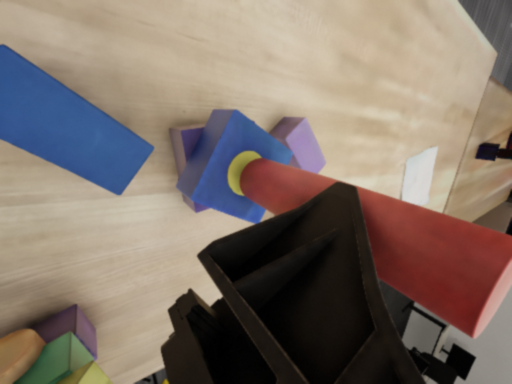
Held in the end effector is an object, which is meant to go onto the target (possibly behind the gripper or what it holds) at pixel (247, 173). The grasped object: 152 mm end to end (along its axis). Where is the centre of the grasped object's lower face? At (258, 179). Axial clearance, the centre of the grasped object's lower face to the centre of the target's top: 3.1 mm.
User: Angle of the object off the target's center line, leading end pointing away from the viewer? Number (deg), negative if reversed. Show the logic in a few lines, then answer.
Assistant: If it were straight, the object would be seen about 39° from end-on
It's seen about 36° from end-on
Its rear end leans 39 - 36 = 3° toward the viewer, so its leading end points away from the viewer
Answer: 3
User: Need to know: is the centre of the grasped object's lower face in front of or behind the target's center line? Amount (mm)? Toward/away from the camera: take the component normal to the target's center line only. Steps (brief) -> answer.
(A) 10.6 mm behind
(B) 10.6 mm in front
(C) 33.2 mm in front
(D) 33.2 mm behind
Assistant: Leading end at (258, 179), target at (247, 173)
Gap along the axis ≈ 3.1 mm
Pushed straight on, it lands at (256, 178)
Its miss has a component of 9.9 px away from the viewer
Scale that way ≈ 0.93 px/mm
Offset = 9.9 / 0.93 = 10.6 mm
Answer: A
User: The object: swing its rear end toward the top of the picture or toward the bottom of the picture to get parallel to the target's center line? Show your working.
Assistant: Leading end at (258, 179)
50 mm back along its center line: (297, 197)
If it were straight, that would be at (300, 196)
The difference has a component of 2.0 px toward the bottom of the picture
At about 1.45 px/mm, that's 2.0 / 1.45 = 1.4 mm
Its rear end leans asin(1.4 / 50) = 2° that way, so its leading end points toward the top of the picture
Answer: up
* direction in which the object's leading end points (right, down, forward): [-0.52, -0.29, 0.80]
